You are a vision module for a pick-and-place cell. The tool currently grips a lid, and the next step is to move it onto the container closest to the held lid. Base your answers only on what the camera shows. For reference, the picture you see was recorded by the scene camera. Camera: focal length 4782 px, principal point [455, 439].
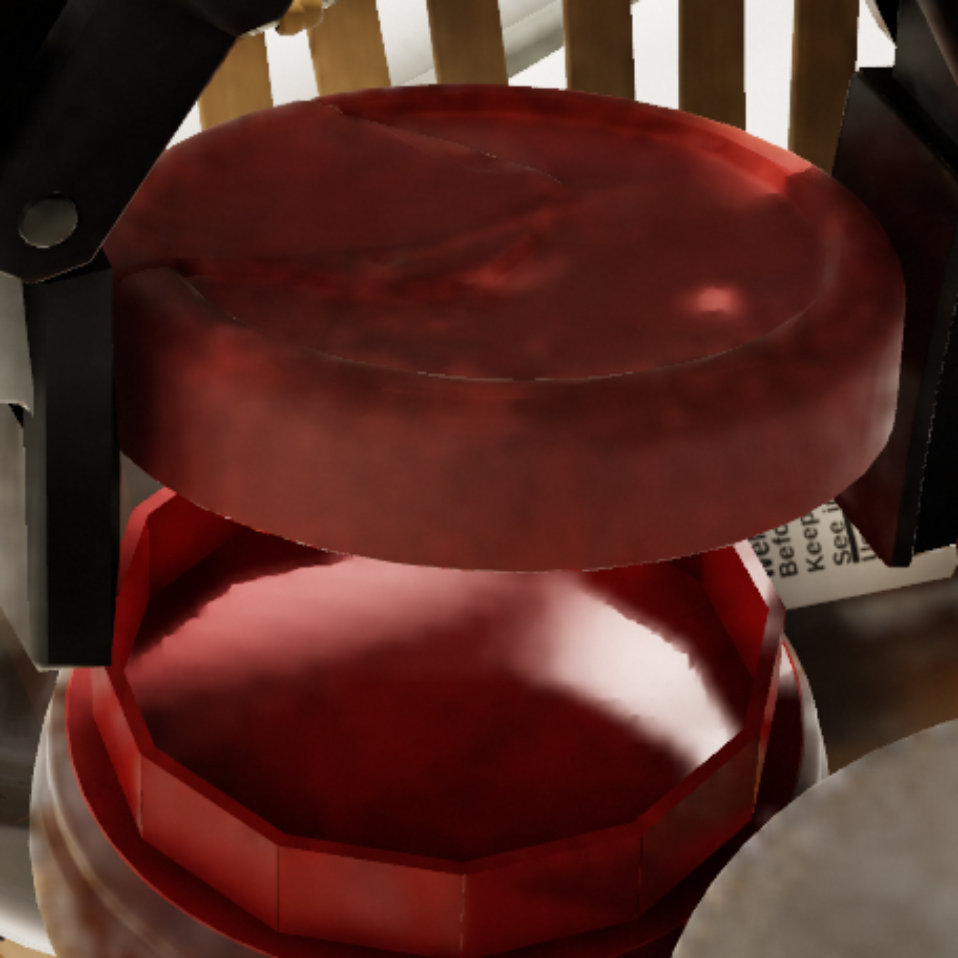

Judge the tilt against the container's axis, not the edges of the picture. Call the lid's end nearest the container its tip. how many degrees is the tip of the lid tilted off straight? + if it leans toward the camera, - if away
+15°

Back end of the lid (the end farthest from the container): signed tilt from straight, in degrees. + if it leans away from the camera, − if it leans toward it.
15°

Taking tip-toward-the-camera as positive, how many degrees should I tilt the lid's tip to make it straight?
-15 degrees

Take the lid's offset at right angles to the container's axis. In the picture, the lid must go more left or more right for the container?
More left

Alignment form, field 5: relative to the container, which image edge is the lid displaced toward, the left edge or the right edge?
Right edge
